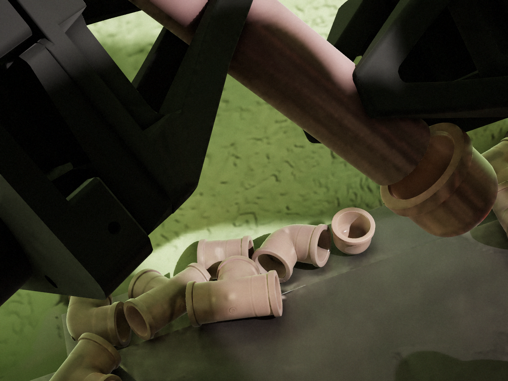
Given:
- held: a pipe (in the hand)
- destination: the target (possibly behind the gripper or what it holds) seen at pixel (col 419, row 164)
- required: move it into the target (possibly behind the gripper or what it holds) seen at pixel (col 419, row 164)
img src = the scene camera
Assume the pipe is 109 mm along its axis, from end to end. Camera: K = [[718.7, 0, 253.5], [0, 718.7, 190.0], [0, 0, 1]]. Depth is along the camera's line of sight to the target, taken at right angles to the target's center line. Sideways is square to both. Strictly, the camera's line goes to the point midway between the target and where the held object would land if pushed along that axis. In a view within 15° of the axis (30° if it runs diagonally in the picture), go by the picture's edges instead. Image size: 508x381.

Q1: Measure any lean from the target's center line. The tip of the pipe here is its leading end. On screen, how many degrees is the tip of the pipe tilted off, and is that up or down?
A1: 2.6°, up
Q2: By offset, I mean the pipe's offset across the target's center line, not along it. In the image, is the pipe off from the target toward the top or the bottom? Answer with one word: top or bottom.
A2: bottom
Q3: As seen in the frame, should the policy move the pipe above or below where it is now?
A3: Above
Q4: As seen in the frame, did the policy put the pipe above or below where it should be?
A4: Below
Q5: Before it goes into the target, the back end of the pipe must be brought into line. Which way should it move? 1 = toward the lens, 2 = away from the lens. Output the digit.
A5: 2
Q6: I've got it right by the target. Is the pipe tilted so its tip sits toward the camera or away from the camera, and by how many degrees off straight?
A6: Tip away from the camera, 2.4°
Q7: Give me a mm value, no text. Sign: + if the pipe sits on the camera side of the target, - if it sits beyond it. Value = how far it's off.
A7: 1.5
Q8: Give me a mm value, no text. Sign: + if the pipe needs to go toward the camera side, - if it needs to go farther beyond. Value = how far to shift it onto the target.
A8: -1.5
